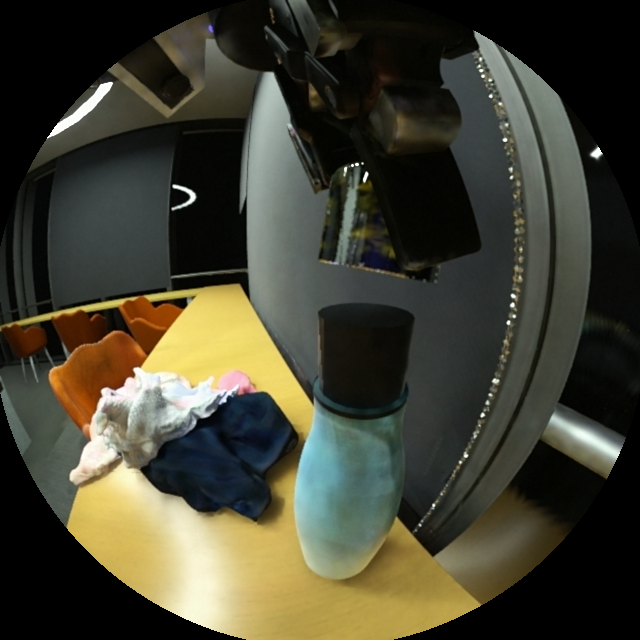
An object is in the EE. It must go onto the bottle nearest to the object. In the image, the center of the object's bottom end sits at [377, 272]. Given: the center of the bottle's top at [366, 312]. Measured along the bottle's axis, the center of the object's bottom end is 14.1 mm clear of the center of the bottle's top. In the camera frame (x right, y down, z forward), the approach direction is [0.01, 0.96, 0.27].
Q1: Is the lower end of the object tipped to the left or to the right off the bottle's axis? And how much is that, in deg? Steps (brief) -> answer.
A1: Lower end at [377, 272]
10 mm back along its center line: [382, 241]
If it were straight, that would be at [378, 241]
The difference has a component of 5.0 px to the right
At about 3.11 px/mm, that's 5.0 / 3.11 = 1.6 mm
Its top leans asin(1.6 / 10) = 9° that way, so its lower end points to the left
Answer: Left, 9 degrees
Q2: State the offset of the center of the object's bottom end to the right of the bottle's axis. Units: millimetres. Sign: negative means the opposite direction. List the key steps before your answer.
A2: Lower end at [377, 272], bottle at [366, 312]
Gap along the axis ≈ 14.1 mm
Pushed straight on, it lands at [375, 314]
Its miss has a component of 9.7 px to the right
Scale that way ≈ 2.93 px/mm
Offset = 9.7 / 2.93 = 3.3 mm
Answer: 3.3
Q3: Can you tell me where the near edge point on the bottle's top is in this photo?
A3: [364, 326]
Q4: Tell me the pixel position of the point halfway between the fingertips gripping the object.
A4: [406, 263]
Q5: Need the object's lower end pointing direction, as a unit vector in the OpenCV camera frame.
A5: [-0.15, 0.95, 0.27]
